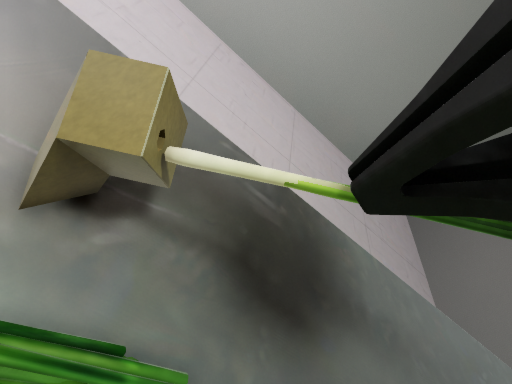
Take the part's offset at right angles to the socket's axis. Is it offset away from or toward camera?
Away

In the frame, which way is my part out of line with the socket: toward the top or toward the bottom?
bottom

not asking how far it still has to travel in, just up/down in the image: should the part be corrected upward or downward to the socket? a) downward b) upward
b
